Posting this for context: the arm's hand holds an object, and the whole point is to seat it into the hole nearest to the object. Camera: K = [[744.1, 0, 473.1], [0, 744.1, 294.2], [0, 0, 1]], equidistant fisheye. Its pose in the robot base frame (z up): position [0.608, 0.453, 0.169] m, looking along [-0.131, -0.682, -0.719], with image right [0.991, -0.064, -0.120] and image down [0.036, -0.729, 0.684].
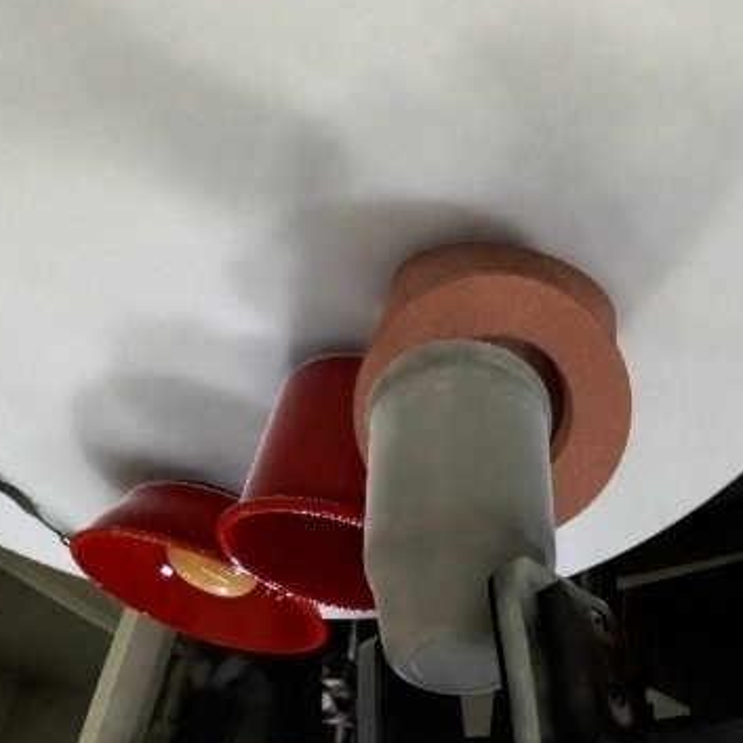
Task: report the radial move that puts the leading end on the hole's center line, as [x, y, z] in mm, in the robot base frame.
[11.8, -7.5, 3.9]

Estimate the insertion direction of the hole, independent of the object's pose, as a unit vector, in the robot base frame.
[-0.17, -0.65, -0.74]

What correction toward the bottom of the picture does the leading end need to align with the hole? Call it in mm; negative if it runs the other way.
8.6

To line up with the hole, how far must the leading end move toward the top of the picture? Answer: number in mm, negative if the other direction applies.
-8.6

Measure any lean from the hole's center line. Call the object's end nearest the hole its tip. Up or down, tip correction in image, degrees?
Down 27°

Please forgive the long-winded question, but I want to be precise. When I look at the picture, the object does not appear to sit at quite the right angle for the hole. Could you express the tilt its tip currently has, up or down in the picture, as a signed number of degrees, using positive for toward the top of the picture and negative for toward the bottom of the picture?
+27°

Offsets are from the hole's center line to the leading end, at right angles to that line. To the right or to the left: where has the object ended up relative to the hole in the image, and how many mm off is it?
To the left, 11.7 mm

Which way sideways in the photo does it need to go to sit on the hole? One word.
right

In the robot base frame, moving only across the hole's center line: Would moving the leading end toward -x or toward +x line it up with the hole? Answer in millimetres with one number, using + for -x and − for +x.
-11.8
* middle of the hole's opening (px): [494, 413]
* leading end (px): [458, 414]
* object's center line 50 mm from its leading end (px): [460, 570]
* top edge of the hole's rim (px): [494, 334]
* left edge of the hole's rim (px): [414, 414]
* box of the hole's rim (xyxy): [414, 334, 573, 490]
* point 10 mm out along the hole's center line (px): [496, 420]
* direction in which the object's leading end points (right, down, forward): [-0.02, -0.50, 0.87]

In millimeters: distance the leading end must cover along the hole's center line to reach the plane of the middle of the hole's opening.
Unclear when looking along the axis: roughly 27 to 51 mm. A look from the side would help.
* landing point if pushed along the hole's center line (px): [456, 386]
